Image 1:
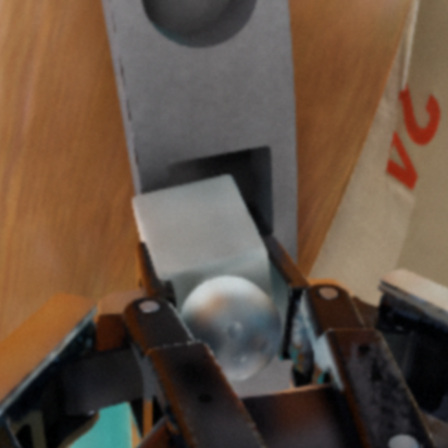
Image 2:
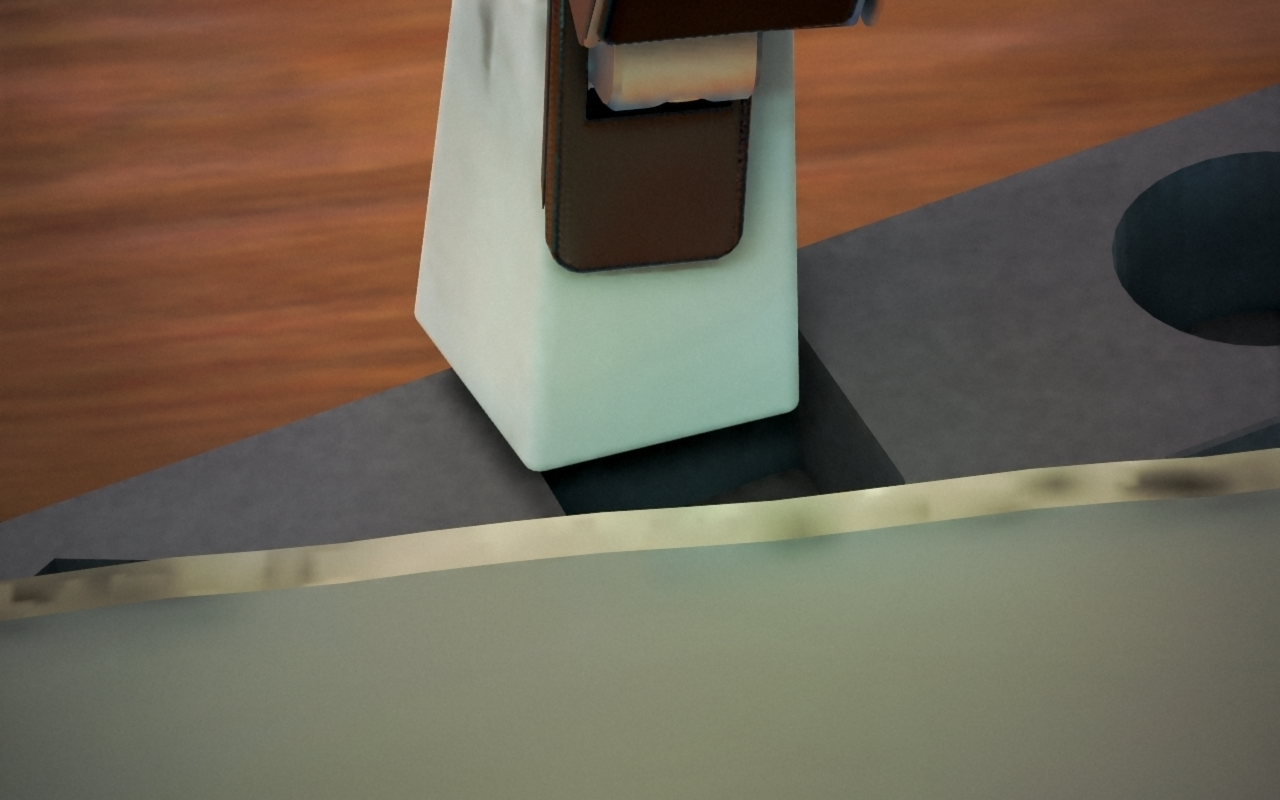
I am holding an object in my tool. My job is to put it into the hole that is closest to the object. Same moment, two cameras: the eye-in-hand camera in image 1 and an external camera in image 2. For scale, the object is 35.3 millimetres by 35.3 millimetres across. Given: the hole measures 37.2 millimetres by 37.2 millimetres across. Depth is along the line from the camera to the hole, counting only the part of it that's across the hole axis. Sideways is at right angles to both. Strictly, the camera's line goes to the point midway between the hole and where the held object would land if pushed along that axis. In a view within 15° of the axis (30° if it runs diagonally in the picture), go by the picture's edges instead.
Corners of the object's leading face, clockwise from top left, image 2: (409, 317), (673, 258), (803, 413), (530, 479)
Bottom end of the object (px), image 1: (190, 231)
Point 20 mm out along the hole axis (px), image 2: (684, 316)

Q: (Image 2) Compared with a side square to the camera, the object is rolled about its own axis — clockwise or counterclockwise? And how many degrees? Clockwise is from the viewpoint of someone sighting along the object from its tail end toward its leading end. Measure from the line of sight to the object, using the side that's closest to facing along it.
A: Counterclockwise, 26.8 deg

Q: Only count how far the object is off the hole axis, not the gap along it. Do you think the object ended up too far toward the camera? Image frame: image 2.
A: No

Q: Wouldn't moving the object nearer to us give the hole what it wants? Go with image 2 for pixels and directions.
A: Yes

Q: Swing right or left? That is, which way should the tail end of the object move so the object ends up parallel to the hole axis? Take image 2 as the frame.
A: Left

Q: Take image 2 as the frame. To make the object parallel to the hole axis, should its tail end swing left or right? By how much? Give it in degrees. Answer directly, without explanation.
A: Left, 9.2 deg
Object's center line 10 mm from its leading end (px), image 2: (607, 295)
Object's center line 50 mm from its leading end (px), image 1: (217, 298)

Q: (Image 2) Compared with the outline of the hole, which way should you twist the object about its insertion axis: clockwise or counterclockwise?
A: Twist it clockwise.

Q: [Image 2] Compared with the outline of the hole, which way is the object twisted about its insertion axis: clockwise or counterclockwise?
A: It's twisted counterclockwise.
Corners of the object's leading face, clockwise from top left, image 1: (130, 195), (230, 172), (245, 263), (151, 285)
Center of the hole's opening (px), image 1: (223, 201)
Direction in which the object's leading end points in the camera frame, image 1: [0.01, -0.29, 0.96]
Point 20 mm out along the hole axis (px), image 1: (238, 230)
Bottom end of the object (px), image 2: (604, 365)
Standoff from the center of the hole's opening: 5 mm
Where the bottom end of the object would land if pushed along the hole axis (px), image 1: (187, 224)
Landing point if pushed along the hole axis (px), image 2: (608, 395)
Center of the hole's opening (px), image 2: (701, 445)

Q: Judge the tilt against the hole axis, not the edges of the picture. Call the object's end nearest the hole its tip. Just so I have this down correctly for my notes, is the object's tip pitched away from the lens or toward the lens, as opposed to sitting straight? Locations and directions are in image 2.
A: Toward
